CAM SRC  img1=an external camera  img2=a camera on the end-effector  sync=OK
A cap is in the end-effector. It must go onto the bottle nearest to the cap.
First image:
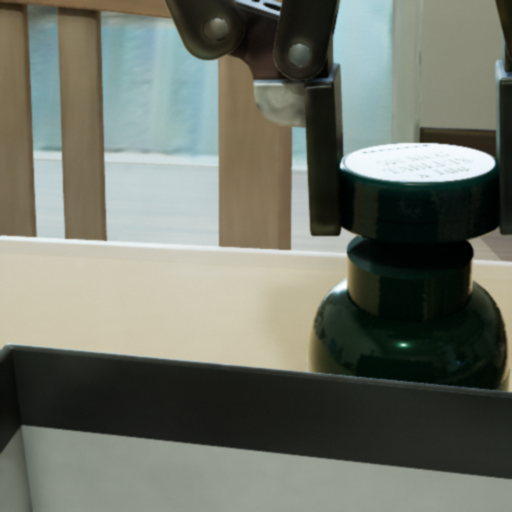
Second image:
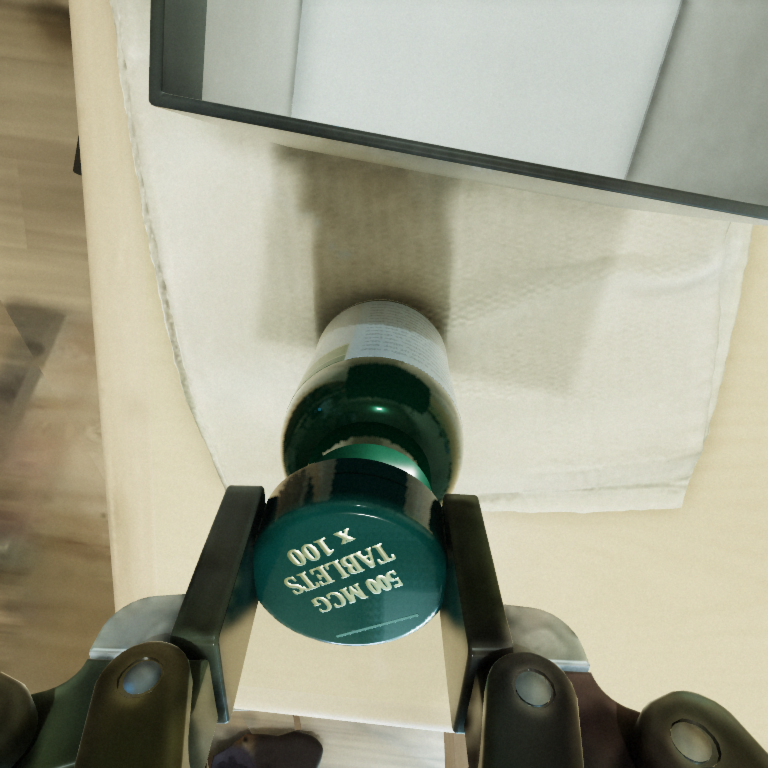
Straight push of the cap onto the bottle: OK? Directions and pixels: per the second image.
Not yet. Swing the cap's rear end 7° toward the viewer, pivoting on its leading end. Move the cap 1.7 mm to the right and 2.5 mm toward the viewer. Then push it straight on.
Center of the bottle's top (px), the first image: [409, 250]
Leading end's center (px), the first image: [418, 219]
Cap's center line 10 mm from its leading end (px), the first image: [419, 179]
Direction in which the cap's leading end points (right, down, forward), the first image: [0.02, 0.95, 0.33]
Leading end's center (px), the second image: [354, 531]
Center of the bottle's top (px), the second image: [366, 503]
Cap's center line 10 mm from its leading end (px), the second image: [350, 567]
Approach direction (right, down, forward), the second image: [0.03, -0.36, 0.93]
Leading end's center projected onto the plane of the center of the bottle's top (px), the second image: [357, 511]
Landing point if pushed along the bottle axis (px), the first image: [417, 246]
